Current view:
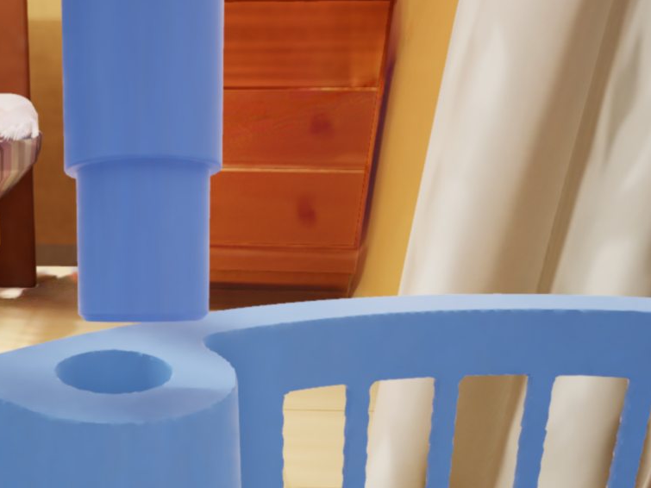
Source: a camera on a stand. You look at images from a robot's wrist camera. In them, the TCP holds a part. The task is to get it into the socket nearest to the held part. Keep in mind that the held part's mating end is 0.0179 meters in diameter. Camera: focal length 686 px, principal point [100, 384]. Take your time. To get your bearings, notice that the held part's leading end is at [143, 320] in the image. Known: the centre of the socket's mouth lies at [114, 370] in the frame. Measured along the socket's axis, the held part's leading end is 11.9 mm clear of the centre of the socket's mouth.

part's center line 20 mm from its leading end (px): [142, 172]
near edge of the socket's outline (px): [112, 393]
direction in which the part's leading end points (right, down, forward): [0.01, 0.99, 0.12]
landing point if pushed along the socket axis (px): [141, 398]
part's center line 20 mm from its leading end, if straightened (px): [147, 170]

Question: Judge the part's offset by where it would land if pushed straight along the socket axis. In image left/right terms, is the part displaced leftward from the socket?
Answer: No

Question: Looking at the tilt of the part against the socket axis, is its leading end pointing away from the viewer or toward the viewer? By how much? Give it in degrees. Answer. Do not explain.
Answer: toward, 16°

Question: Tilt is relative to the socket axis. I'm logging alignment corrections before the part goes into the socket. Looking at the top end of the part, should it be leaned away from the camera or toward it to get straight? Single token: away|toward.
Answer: toward

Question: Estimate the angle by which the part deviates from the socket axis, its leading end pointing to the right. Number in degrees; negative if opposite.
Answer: +1

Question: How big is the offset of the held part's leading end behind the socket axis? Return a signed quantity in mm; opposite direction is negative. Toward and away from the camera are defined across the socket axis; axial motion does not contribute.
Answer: -11.1

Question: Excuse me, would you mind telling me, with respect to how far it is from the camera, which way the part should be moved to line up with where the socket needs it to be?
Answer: Farther from the camera
